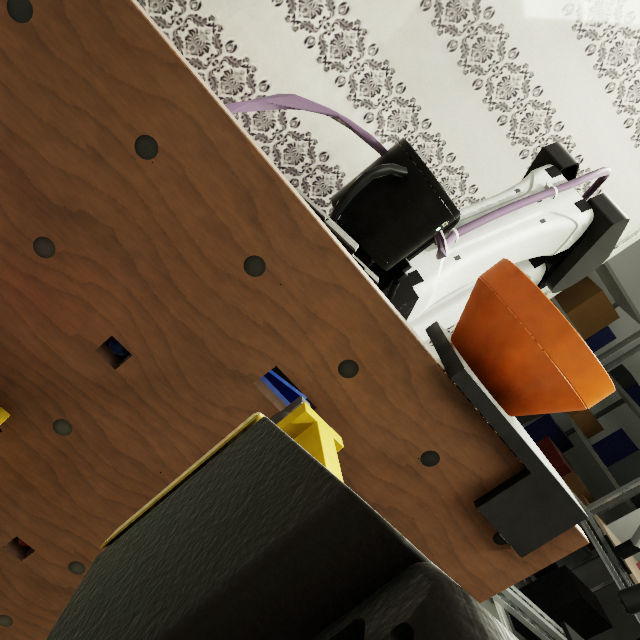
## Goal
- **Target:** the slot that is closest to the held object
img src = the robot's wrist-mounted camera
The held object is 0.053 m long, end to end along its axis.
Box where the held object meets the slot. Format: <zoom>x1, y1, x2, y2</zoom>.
<zoom>190, 320, 360, 490</zoom>
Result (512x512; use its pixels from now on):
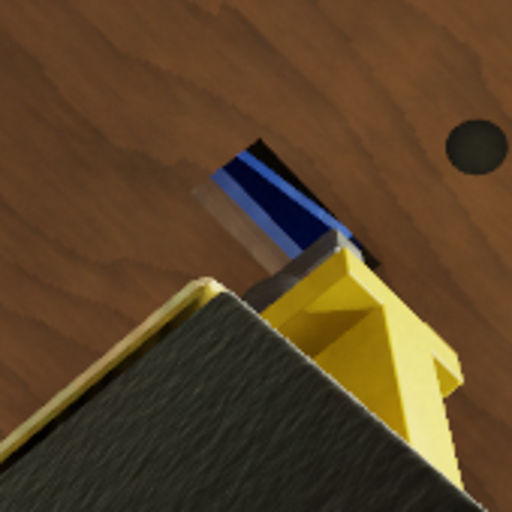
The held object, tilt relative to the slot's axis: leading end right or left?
left
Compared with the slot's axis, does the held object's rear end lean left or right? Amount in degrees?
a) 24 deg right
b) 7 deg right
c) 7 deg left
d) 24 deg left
b
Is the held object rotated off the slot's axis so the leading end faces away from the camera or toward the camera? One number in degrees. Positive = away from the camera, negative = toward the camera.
2
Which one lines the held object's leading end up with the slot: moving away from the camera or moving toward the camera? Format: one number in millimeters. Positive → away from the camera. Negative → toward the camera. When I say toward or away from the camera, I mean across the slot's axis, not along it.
2.8
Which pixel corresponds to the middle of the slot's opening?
(286, 228)
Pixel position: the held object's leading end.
(280, 294)
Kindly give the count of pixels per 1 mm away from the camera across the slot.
8.9
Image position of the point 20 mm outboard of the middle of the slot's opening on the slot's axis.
(267, 342)
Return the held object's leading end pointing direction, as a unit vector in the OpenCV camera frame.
[-0.11, -0.36, 0.93]
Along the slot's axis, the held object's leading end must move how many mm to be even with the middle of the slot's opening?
16.6 mm
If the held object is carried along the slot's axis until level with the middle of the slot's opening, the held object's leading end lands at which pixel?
(294, 203)
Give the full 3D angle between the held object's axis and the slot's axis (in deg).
7 deg
